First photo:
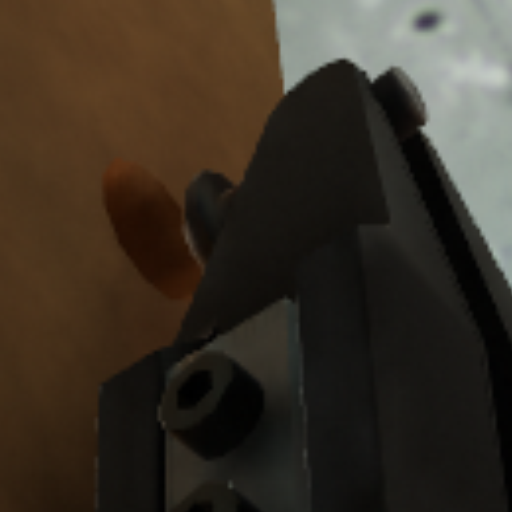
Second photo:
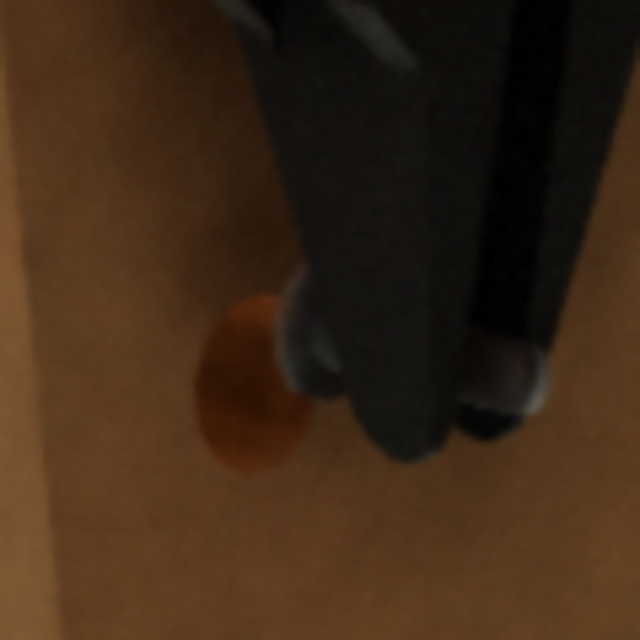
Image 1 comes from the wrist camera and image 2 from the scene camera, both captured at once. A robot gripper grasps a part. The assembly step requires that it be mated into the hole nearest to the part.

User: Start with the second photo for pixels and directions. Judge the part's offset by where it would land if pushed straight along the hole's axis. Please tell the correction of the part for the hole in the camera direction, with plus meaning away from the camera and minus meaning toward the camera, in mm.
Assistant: +2 mm
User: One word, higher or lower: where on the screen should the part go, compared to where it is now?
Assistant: lower
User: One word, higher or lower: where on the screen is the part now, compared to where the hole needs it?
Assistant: higher
